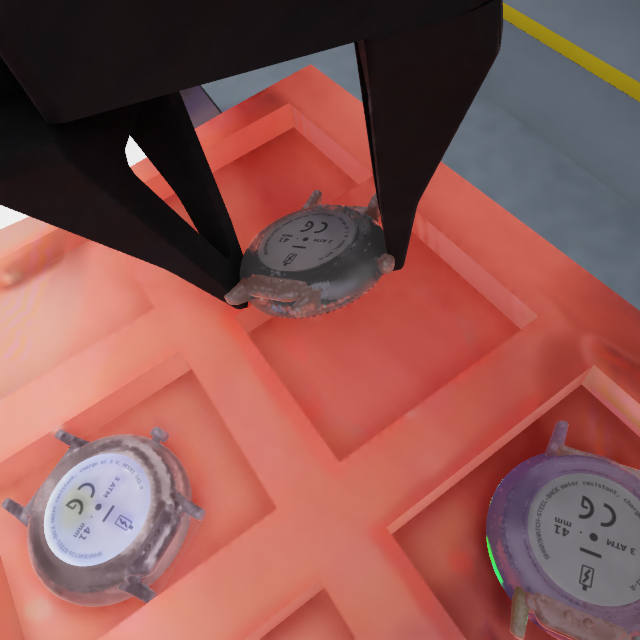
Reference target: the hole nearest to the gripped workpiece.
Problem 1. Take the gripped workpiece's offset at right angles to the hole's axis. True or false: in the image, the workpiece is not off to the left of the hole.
False
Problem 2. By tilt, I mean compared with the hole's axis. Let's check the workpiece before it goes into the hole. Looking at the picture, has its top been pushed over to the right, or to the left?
Left
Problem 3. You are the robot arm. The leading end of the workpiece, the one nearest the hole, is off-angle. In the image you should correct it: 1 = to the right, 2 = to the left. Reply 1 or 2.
2
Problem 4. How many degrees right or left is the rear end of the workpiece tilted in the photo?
6.8° left.
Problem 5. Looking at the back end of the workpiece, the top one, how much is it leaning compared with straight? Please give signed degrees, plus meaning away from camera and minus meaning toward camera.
+15.0°
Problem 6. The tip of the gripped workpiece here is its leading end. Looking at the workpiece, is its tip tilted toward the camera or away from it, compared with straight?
toward
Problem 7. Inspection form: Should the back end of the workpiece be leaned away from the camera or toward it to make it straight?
The back end should be leaned 15.0° toward the camera.
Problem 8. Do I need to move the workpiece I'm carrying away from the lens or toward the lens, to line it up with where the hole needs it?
I need to move it toward the lens.
